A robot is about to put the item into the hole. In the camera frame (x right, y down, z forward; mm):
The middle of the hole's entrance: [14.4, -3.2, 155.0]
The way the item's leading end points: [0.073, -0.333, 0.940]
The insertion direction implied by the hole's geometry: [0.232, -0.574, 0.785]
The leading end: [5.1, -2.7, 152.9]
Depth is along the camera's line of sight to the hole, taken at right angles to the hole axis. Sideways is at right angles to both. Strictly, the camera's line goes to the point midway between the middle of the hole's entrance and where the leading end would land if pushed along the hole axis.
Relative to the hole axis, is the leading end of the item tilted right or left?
left
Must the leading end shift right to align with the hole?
yes
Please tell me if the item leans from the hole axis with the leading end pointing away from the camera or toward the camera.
away
